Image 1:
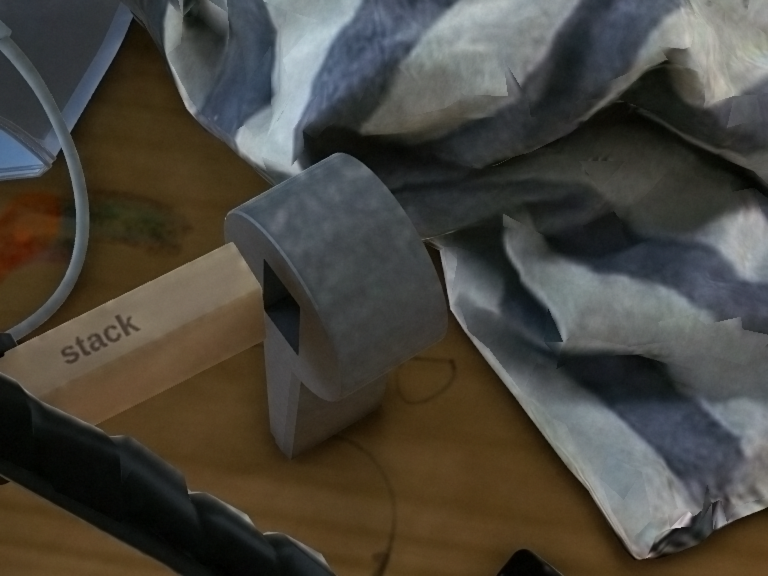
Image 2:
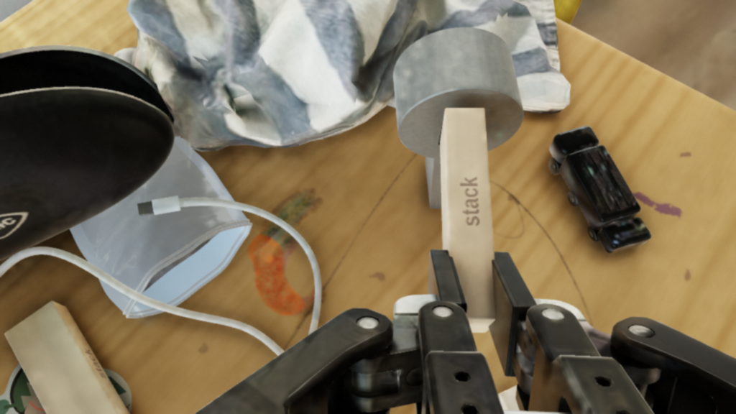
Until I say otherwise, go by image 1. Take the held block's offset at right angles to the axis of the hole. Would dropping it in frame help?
Yes
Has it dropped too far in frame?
No
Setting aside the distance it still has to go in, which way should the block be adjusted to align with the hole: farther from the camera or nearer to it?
Farther
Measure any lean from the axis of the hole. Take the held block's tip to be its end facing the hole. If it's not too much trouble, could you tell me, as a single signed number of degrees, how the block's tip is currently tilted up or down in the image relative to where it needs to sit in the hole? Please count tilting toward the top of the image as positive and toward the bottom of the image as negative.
-3°
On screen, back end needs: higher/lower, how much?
Lower, 3°
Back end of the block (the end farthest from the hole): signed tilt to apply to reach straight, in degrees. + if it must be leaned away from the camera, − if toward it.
-4°
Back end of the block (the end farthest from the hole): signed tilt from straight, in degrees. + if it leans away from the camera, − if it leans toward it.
4°
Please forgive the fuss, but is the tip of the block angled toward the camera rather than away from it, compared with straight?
Yes
